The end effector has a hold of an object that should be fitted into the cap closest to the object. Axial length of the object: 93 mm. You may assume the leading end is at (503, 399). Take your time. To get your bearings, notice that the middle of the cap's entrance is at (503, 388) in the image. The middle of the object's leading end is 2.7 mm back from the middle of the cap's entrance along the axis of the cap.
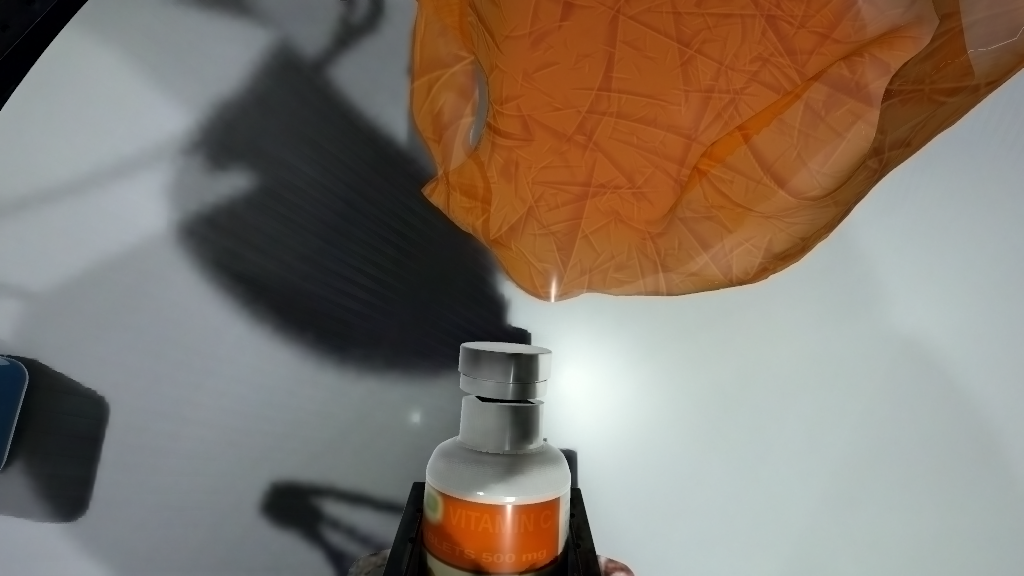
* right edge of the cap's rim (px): (545, 391)
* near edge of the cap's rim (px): (502, 398)
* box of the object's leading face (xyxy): [462, 394, 544, 405]
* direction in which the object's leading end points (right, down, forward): [0.06, -0.98, 0.20]
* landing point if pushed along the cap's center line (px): (504, 392)
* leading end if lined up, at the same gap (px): (503, 394)
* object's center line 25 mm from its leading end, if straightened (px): (498, 463)
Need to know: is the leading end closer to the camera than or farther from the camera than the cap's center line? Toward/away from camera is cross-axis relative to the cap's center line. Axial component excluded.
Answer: closer
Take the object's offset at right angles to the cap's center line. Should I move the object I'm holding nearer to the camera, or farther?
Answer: I should move it farther.
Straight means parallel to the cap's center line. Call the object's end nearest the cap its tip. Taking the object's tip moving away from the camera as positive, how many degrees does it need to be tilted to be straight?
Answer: -8°
